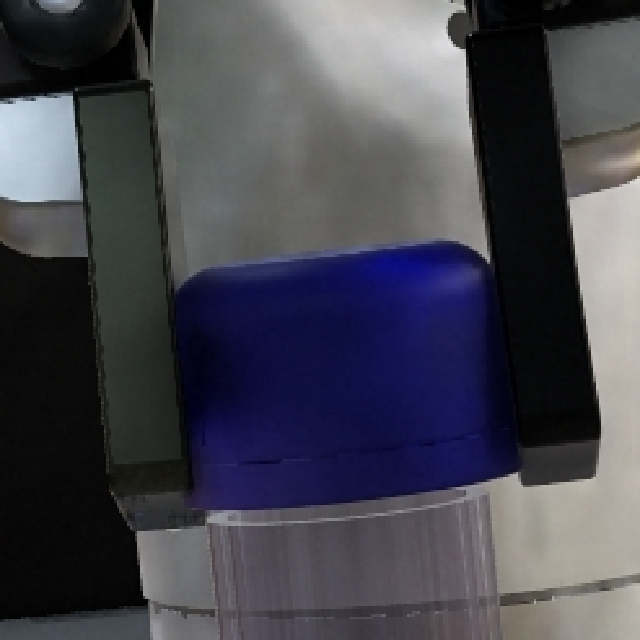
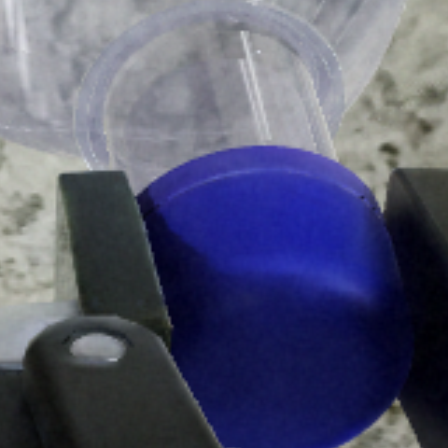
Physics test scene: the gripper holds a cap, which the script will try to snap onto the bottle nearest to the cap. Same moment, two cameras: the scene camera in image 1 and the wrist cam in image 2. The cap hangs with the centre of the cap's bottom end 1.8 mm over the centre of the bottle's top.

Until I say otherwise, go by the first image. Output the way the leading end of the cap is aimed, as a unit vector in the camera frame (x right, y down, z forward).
[0.12, 0.99, 0.07]
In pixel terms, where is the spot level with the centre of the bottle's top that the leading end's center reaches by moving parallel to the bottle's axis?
(355, 506)
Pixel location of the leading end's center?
(353, 486)
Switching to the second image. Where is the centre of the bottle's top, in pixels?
(236, 230)
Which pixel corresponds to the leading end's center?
(244, 252)
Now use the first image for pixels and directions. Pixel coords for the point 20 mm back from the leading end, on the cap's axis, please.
(327, 261)
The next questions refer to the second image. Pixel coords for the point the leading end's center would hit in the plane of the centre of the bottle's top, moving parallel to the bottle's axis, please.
(241, 242)
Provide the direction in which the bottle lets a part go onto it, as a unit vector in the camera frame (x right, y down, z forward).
[-0.04, -0.68, 0.73]
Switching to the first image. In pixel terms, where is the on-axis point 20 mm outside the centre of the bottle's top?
(323, 281)
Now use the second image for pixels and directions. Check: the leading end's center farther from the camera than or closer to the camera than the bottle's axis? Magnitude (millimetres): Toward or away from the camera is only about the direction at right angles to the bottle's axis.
farther, 1.9 mm
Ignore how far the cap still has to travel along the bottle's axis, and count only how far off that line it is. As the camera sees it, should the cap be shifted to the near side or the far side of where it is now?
the near side
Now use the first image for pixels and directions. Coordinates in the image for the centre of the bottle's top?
(346, 505)
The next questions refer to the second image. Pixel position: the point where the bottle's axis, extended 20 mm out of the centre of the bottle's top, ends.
(267, 362)
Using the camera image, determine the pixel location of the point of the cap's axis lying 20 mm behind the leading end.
(274, 387)
